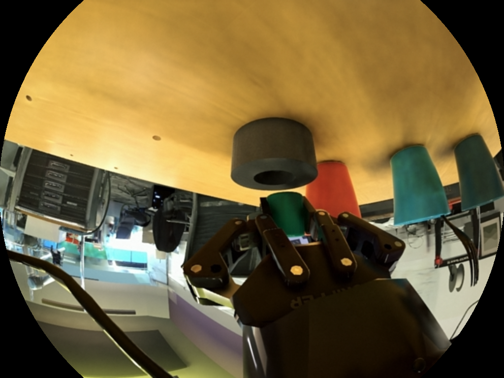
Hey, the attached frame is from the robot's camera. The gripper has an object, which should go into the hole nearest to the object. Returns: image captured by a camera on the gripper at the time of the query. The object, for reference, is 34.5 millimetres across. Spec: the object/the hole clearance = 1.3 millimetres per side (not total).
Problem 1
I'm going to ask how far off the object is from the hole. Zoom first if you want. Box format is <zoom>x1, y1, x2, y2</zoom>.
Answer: <zoom>240, 160, 340, 260</zoom>
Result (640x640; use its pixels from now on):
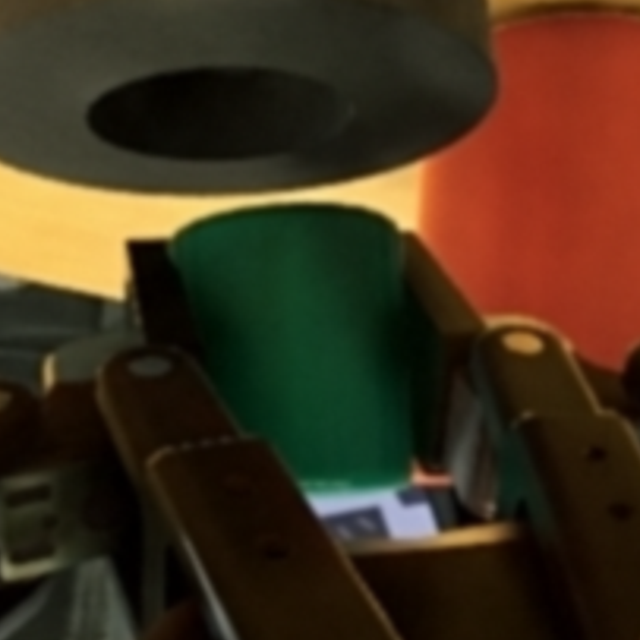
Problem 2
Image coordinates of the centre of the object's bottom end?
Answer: (283, 233)
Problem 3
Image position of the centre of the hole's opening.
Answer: (219, 119)
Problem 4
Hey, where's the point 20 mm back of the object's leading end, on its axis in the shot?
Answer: (290, 368)
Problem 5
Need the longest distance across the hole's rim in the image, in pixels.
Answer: 269
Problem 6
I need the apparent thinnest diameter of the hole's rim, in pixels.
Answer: 95
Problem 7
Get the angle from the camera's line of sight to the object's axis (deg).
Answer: 74
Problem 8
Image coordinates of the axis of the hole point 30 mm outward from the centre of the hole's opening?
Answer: (224, 333)
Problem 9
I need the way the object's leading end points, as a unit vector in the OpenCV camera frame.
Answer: [-0.01, -0.95, 0.31]
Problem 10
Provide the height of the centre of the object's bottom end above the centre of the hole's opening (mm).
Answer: 13.0
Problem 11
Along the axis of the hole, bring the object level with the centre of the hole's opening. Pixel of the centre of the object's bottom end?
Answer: (279, 148)
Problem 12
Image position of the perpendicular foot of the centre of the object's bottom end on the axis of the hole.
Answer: (222, 209)
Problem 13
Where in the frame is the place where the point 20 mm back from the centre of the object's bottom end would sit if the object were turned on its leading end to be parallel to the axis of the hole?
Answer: (287, 368)
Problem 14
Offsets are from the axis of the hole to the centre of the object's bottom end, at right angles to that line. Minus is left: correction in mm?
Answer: -8.5 mm
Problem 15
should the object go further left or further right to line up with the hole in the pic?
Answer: further left
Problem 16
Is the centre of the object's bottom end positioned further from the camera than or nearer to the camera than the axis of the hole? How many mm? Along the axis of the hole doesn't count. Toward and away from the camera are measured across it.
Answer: 13.7 mm further
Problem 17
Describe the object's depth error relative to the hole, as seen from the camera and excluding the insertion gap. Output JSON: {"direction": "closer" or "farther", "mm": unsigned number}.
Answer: {"direction": "farther", "mm": 13.7}
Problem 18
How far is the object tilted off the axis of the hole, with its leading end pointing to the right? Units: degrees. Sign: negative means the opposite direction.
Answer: -1
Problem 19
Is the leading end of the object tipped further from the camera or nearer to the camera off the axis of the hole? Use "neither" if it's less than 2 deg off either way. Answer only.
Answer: neither
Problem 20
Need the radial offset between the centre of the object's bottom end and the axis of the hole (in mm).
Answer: 16.1
